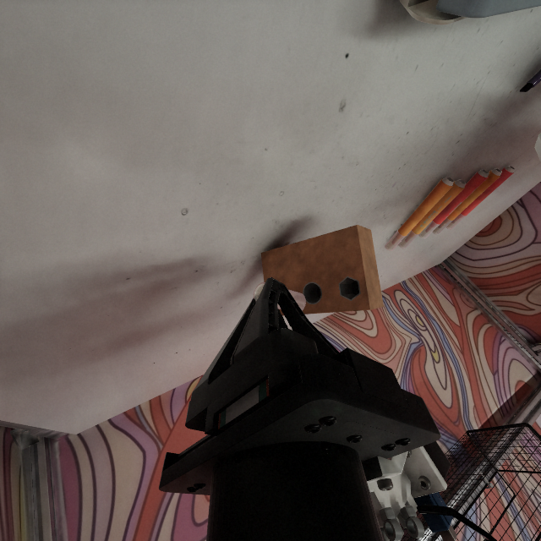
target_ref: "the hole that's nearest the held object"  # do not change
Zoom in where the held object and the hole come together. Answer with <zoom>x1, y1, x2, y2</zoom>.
<zoom>260, 240, 360, 340</zoom>
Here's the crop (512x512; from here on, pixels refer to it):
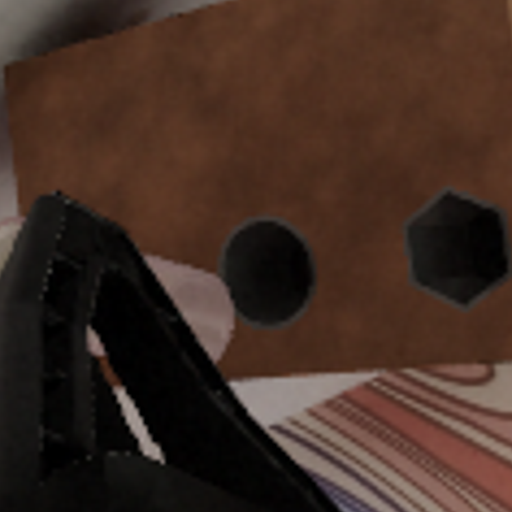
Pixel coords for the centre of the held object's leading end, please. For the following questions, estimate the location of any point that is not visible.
(193, 322)
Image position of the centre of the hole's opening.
(265, 272)
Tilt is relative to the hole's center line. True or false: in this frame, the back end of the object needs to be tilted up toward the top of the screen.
False
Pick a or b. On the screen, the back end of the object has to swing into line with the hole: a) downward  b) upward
a
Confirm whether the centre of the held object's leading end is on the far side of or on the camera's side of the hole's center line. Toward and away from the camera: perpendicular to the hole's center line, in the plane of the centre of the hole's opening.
Camera's side
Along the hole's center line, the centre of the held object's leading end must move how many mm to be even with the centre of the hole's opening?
31.0 mm
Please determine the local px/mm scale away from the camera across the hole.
5.2
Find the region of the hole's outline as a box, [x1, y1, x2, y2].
[222, 221, 311, 324]
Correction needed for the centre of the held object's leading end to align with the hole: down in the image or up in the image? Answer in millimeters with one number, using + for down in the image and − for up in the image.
-6.4
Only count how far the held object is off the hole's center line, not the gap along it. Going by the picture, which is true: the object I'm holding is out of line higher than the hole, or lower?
lower
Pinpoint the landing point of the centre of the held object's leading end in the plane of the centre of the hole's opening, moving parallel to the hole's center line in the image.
(304, 308)
